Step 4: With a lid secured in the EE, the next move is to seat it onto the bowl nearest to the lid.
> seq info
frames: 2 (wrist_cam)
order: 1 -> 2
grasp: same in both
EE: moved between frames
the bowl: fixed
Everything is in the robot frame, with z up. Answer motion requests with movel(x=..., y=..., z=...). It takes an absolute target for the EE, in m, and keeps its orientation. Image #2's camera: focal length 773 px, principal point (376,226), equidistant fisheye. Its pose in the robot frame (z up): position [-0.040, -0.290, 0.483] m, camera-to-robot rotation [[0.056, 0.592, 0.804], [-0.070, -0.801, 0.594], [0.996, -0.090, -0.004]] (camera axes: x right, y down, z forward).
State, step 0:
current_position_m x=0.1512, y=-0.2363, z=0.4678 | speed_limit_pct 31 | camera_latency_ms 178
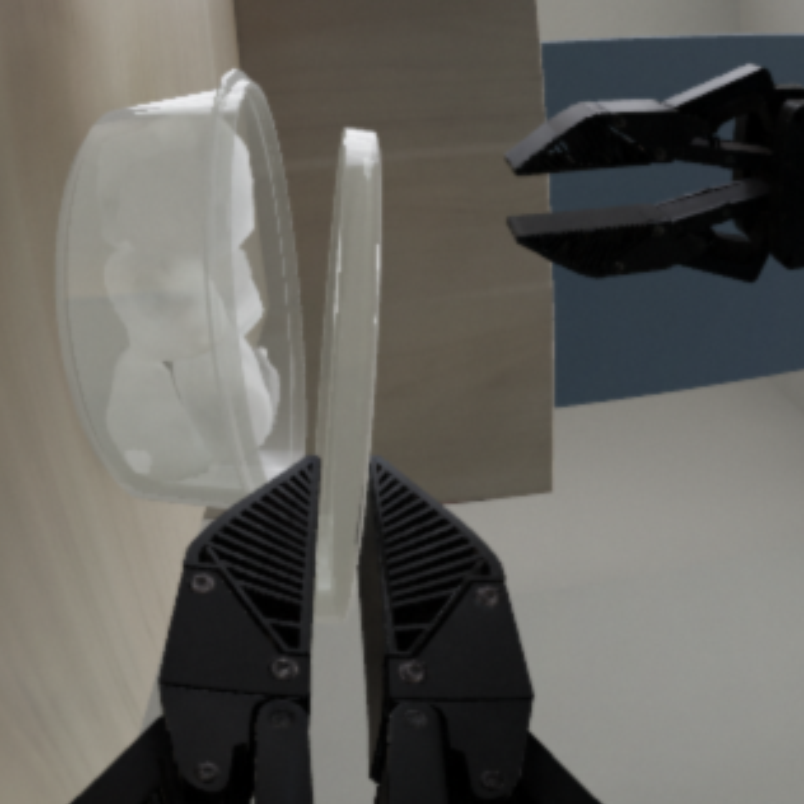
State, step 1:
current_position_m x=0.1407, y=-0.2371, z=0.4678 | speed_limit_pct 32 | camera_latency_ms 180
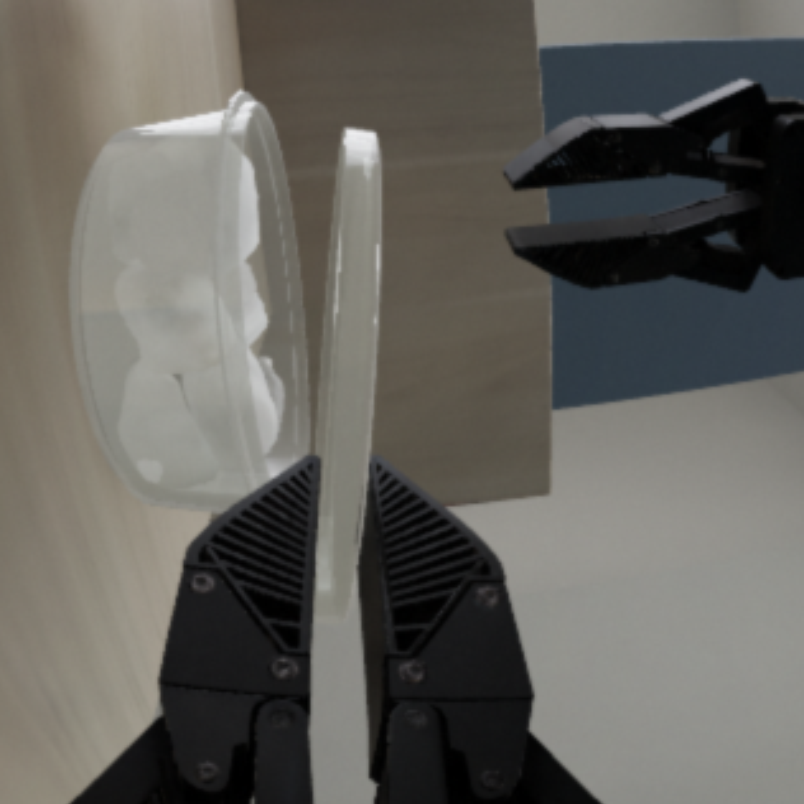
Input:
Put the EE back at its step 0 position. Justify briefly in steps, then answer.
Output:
Now at x=0.1407, y=-0.2371, z=0.4678
Move by x=0.0105, y=0.0008, z=0.0000
x: 0.1407 + 0.0105 = 0.1512
y: -0.2371 + 0.0008 = -0.2363
z: 0.4678 + 0.0000 = 0.4678
So: movel(x=0.1512, y=-0.2363, z=0.4678)
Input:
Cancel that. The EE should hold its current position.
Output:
movel(x=0.1407, y=-0.2371, z=0.4678)
